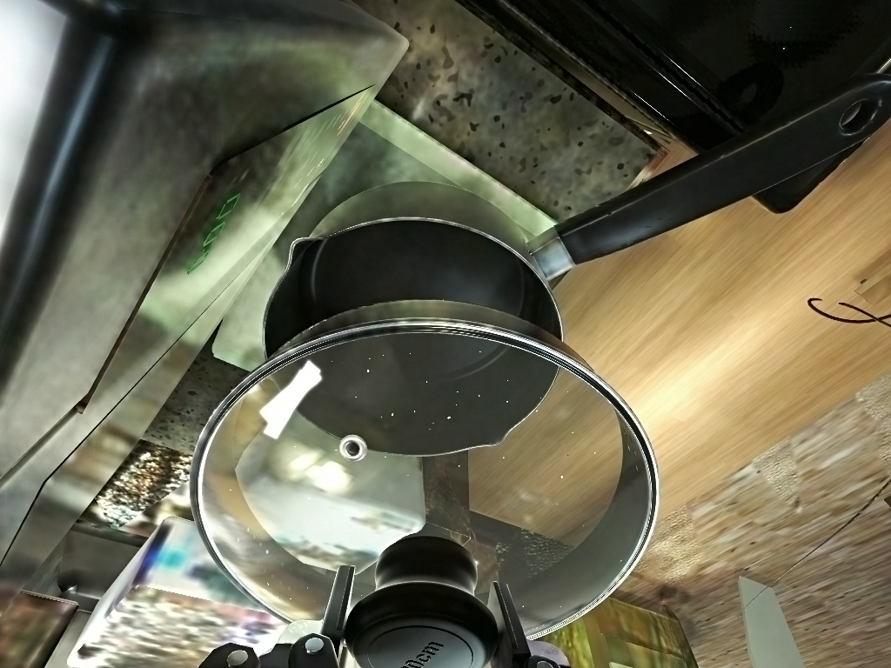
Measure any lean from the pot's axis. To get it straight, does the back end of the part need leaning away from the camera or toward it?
Away from the camera

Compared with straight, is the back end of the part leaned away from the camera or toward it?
Toward the camera

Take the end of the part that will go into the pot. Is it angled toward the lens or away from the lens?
Away from the lens

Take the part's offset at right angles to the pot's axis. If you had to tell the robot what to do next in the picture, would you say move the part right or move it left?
I'd say move it left.

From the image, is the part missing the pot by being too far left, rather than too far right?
No

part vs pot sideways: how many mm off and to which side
11.9 mm, right
